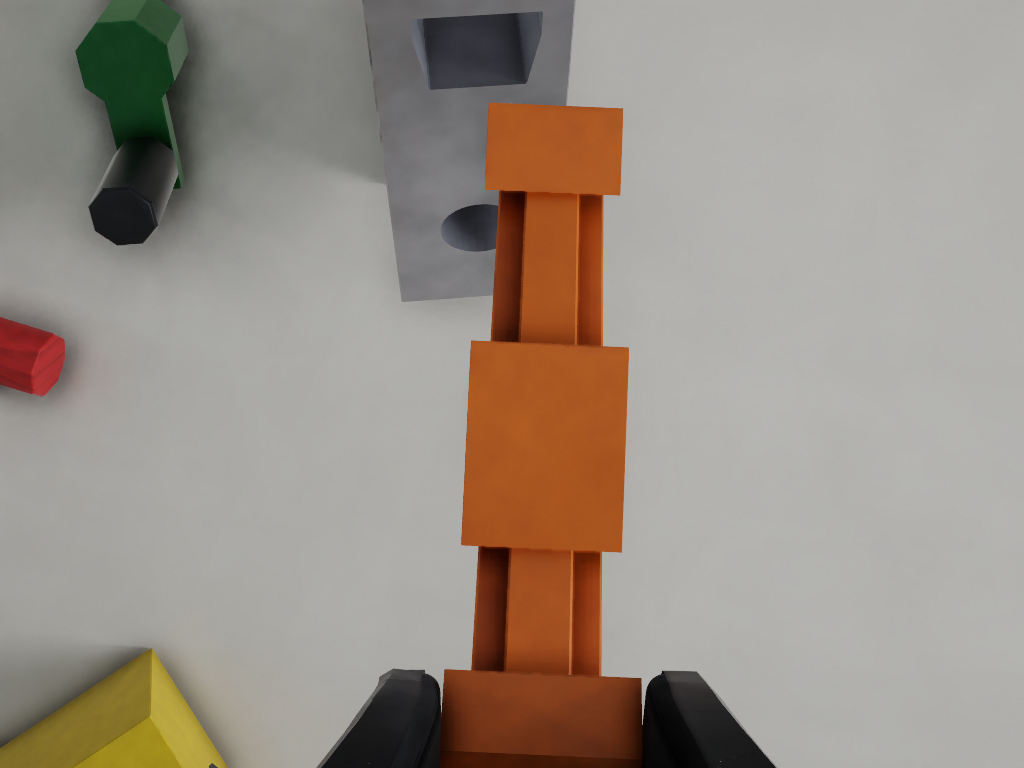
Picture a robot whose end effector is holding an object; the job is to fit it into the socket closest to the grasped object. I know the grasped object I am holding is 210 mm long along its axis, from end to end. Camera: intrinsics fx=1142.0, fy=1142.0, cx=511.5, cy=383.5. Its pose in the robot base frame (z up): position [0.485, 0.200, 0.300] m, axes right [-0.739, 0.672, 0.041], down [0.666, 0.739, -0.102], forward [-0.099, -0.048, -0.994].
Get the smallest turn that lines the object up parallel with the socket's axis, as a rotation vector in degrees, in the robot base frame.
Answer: [-2, -2, 7]
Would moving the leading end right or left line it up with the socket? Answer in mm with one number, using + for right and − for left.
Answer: -10.4
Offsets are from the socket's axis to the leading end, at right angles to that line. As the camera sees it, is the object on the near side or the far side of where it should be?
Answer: the near side
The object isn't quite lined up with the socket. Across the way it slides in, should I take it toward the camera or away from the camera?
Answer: away
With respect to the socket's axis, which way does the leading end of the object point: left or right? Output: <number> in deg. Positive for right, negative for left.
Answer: 7.9
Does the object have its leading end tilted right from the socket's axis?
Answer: Yes
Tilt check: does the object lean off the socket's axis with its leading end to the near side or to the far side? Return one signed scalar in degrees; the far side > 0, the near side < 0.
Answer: 1.1
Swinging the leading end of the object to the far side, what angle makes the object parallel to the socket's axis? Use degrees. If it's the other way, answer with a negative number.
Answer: -1.1
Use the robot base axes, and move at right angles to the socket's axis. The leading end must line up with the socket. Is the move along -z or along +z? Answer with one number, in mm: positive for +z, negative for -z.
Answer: -6.3
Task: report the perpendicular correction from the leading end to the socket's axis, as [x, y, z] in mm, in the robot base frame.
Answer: [9.4, -3.9, -6.3]
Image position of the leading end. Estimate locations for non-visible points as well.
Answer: (553, 138)
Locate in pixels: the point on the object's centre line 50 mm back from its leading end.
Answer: (544, 429)
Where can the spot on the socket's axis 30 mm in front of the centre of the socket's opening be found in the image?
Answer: (493, 194)
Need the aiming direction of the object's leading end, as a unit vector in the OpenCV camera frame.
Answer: [0.04, -0.88, 0.47]
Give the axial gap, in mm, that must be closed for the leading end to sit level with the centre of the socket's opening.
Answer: 25.4 mm
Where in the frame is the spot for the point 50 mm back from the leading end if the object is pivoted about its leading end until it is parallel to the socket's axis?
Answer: (596, 429)
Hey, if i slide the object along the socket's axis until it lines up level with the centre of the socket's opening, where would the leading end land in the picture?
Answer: (535, 18)
